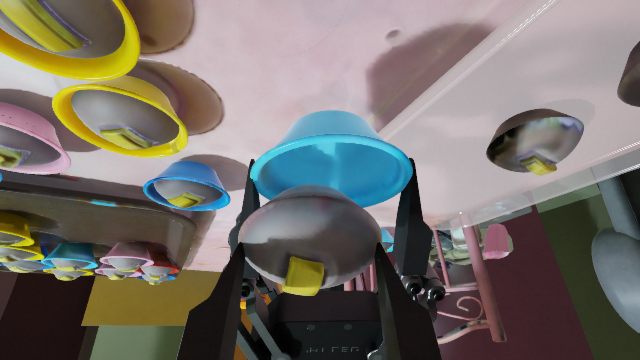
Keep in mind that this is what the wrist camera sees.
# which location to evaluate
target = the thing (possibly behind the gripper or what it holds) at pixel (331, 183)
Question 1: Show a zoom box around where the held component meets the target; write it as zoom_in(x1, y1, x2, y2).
zoom_in(160, 80, 440, 360)
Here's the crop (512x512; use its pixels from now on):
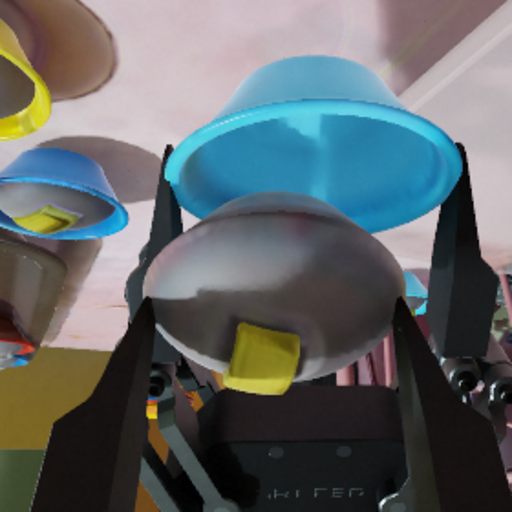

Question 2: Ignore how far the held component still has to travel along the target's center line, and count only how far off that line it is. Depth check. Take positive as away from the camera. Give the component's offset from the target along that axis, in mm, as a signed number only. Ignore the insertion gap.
+7

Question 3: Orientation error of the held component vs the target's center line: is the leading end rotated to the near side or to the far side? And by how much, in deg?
Far side, 20 degrees

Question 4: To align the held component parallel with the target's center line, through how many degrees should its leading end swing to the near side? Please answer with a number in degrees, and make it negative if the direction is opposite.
20
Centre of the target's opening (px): (314, 188)
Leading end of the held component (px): (277, 244)
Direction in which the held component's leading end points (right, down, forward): [-0.01, -0.69, 0.73]
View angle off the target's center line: 64 degrees
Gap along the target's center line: 13 mm
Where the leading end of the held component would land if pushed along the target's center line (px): (277, 201)
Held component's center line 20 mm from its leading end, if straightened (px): (278, 320)
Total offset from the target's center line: 12 mm
